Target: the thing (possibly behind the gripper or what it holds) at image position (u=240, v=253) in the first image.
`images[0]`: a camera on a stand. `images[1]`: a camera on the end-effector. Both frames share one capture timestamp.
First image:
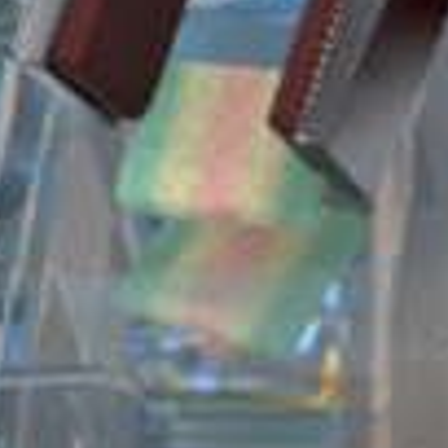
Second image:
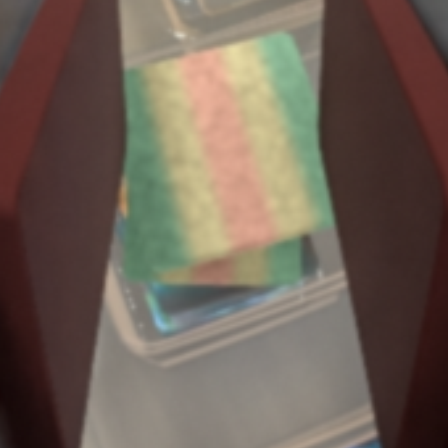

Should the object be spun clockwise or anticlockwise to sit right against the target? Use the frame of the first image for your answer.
clockwise
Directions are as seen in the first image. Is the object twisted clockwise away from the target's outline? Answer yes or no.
No
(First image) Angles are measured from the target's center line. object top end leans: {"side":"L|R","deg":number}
{"side":"R","deg":3.4}
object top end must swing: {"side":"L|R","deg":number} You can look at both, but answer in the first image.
{"side":"L","deg":3.4}
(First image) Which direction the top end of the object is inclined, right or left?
It is inclined to the right.
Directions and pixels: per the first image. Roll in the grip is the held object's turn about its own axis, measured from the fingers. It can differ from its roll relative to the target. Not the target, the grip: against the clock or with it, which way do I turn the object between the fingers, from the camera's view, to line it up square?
with
